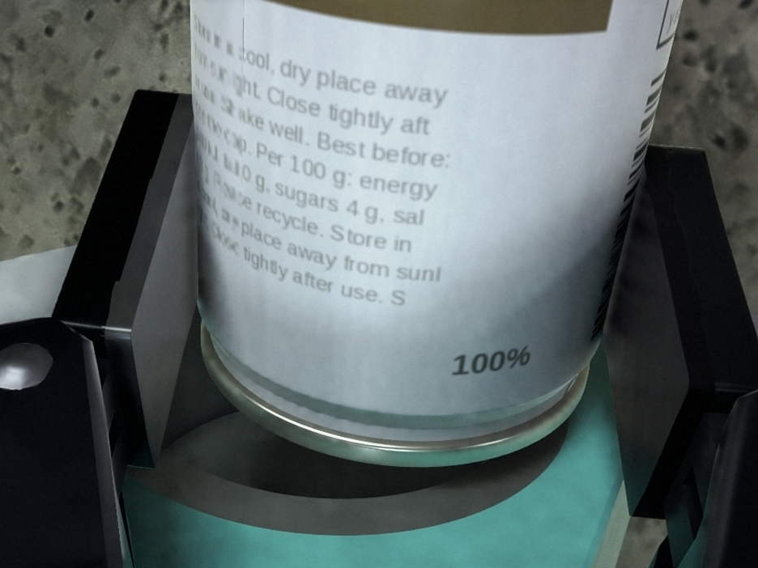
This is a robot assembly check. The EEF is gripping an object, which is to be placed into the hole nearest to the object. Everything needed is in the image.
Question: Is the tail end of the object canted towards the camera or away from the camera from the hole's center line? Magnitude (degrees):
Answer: Towards, 3.6 degrees
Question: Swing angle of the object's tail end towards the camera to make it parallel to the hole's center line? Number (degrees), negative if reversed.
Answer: -3.6
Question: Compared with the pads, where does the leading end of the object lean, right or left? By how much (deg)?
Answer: Right, 0.3 degrees
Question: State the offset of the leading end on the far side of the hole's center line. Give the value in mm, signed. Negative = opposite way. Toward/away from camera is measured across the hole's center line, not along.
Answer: -1.0
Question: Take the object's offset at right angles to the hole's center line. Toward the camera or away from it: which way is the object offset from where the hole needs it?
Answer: Toward
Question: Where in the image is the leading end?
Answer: (394, 342)
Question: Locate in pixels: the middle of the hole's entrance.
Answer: (327, 372)
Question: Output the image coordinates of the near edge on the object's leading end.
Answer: (389, 468)
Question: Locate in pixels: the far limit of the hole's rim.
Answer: (340, 285)
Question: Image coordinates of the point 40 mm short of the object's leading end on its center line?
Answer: (426, 46)
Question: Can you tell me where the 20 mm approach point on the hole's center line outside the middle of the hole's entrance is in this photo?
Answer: (337, 239)
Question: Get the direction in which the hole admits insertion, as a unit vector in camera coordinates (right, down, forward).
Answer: [-0.08, 0.88, 0.47]
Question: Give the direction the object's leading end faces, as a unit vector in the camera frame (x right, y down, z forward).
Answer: [-0.07, 0.85, 0.52]
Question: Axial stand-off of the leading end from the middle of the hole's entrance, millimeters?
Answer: 6.2 mm
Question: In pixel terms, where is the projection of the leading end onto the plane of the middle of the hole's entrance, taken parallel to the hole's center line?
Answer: (390, 381)
